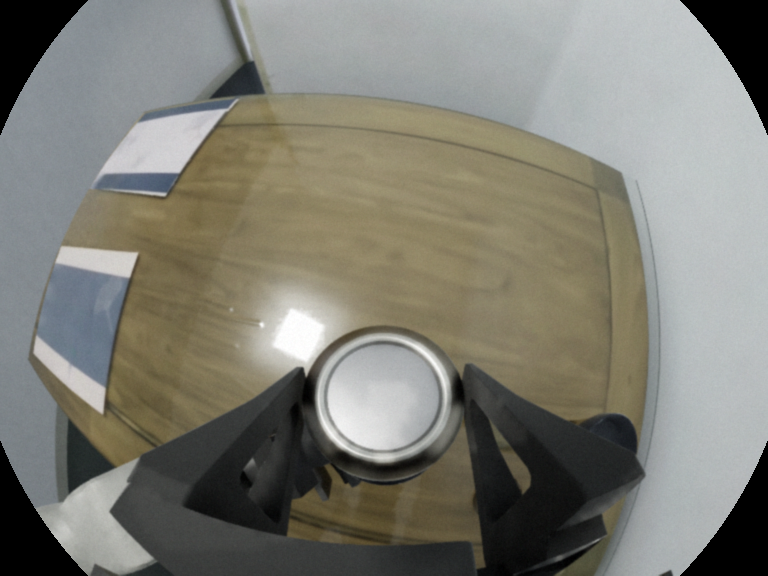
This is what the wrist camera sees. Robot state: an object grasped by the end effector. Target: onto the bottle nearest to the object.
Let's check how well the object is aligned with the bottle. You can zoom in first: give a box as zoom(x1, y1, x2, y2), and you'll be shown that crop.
zoom(220, 250, 510, 540)
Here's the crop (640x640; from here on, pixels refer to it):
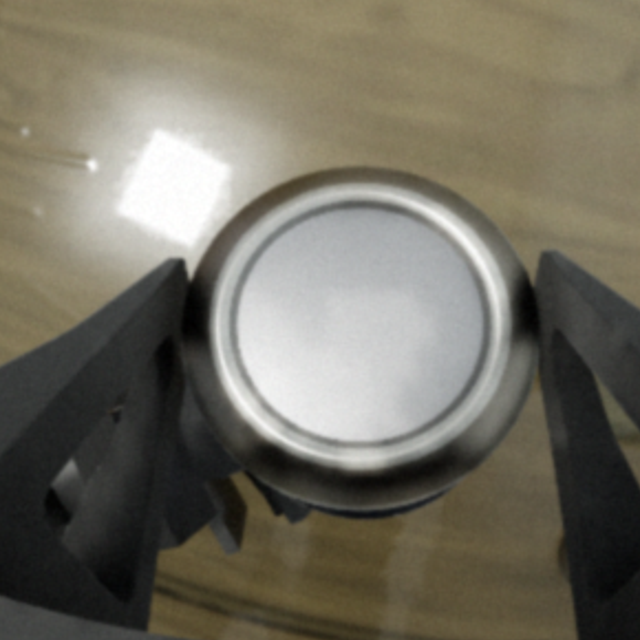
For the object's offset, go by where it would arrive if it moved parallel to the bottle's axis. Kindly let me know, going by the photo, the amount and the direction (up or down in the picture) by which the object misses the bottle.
Up, 16.3 mm
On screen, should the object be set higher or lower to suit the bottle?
lower
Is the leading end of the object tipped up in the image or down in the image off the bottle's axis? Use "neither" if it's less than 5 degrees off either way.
down
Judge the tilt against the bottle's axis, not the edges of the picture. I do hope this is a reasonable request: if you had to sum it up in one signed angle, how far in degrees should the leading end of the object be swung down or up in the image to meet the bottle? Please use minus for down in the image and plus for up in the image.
+16.5°
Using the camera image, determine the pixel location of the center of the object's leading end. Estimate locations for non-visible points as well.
(360, 335)
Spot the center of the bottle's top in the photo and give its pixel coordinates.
(364, 398)
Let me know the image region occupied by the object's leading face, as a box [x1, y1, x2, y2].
[186, 179, 533, 509]
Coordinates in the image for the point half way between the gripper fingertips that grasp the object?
(360, 285)
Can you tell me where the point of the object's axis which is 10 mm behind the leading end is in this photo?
(360, 322)
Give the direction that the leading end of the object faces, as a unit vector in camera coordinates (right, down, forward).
[0.00, 0.58, 0.82]
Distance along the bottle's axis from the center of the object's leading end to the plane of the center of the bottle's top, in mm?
Can't tell exactly when looking along the axis: roughly 23 to 38 mm. A side view would settle it.
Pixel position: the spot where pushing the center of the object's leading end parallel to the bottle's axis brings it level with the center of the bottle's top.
(362, 327)
